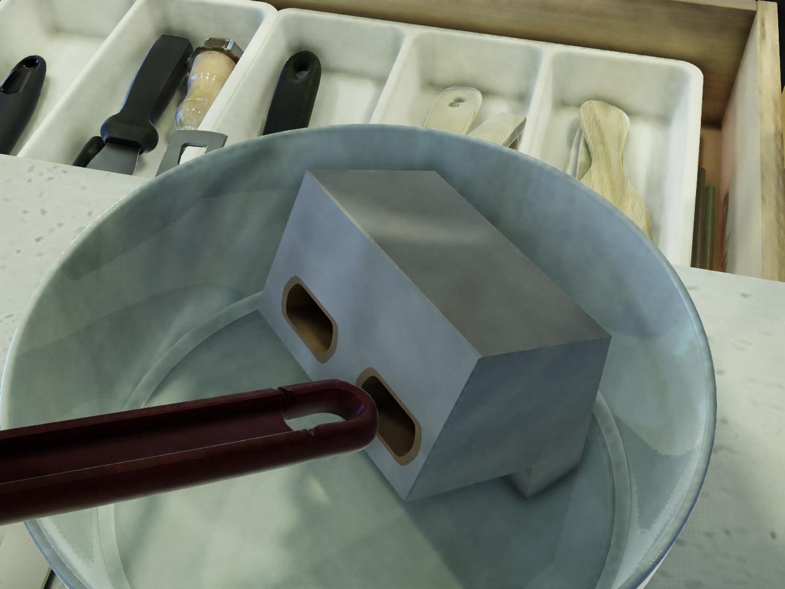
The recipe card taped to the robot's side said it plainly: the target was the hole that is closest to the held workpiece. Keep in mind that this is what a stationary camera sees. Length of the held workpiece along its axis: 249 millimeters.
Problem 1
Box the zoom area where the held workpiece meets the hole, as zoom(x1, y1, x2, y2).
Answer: zoom(110, 129, 570, 589)
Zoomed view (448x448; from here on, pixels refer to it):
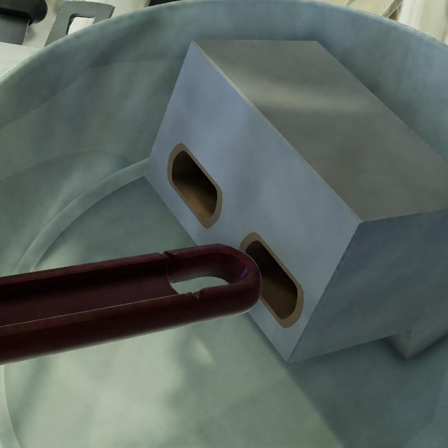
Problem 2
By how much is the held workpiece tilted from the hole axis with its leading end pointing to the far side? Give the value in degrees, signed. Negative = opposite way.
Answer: -1.4
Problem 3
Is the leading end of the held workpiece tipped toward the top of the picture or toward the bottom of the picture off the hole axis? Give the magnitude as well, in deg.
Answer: Down, 0.4°
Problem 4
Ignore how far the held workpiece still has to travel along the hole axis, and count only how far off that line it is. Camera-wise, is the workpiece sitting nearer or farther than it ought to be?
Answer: nearer
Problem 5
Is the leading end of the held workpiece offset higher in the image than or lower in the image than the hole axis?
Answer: Higher
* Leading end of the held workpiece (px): [254, 273]
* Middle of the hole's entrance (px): [269, 279]
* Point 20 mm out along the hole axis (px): [206, 291]
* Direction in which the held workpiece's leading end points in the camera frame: [0.77, -0.07, 0.63]
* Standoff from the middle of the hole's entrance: 8 mm
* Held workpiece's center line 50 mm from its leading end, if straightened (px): [73, 307]
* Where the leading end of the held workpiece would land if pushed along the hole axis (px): [278, 268]
